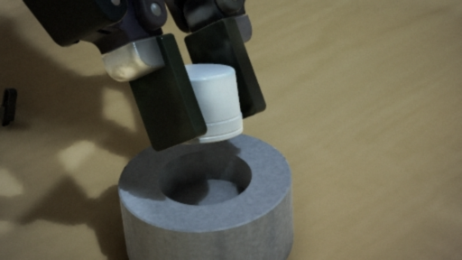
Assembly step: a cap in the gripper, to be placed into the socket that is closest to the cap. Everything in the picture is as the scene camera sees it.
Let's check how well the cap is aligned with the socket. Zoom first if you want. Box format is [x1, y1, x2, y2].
[100, 20, 320, 240]
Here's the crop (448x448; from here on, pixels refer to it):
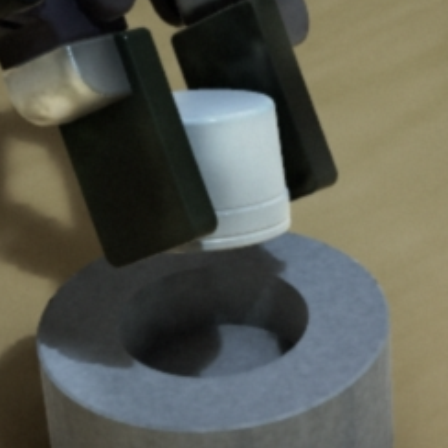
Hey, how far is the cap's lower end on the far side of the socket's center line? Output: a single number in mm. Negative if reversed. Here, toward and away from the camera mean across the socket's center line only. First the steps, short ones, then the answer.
Bottom at [199, 230], socket at [212, 319]
Gap along the axis ≈ 21.4 mm
Pushed straight in, it lands at [208, 326]
Its miss has a component of 6.8 px toward the camera
Scale that way ≈ 3.09 px/mm
Offset = 6.8 / 3.09 = 2.2 mm
=> -2.2
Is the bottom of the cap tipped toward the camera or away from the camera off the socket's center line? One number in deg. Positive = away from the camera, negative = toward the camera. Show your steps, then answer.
If it were straight, the cap would be seen about 57° from end-on
It's seen about 76° from end-on
Its top leans 76 - 57 = 19° away from the camera, so its bottom points toward the camera
=> -19
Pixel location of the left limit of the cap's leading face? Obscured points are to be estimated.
[108, 235]
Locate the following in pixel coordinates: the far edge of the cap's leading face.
[197, 209]
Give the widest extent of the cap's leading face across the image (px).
181 px
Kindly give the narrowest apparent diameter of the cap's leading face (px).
43 px
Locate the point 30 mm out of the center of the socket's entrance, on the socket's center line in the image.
[200, 182]
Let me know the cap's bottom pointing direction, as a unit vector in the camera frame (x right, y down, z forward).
[0.05, 0.97, 0.24]
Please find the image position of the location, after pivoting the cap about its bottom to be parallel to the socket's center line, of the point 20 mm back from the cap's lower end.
[191, 134]
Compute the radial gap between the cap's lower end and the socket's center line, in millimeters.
2.4 mm
